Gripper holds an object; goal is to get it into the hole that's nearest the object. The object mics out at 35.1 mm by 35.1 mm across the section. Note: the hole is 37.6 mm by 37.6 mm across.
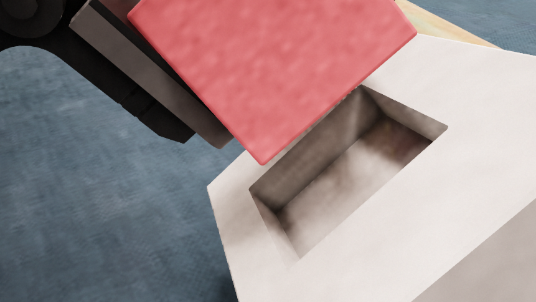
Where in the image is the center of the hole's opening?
(329, 163)

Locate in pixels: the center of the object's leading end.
(323, 93)

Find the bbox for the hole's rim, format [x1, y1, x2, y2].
[248, 83, 450, 270]

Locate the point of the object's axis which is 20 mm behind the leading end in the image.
(260, 18)

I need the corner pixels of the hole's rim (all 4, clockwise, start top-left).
(248, 188), (360, 83), (450, 126), (287, 270)

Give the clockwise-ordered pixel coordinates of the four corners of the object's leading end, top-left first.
(259, 133), (370, 36), (420, 33), (262, 168)

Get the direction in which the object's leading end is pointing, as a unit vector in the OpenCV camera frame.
[0.67, 0.72, 0.19]

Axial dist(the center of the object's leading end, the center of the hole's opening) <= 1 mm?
no

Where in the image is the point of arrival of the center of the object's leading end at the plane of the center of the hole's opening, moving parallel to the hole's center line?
(352, 127)

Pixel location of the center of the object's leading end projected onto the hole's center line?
(298, 130)

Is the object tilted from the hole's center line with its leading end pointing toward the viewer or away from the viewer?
toward

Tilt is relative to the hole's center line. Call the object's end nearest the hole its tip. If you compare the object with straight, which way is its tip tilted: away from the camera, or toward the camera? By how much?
Toward the camera, 12.9 degrees

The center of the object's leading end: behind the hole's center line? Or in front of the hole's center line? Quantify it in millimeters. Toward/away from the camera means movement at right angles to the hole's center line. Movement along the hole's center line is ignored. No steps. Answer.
behind, 5.7 mm

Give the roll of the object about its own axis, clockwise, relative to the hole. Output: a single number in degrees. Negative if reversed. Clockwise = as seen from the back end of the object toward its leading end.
+3.9

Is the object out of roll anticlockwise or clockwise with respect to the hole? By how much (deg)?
clockwise, 3.9°

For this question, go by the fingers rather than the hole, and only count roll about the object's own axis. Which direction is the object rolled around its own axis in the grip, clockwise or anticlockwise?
anticlockwise
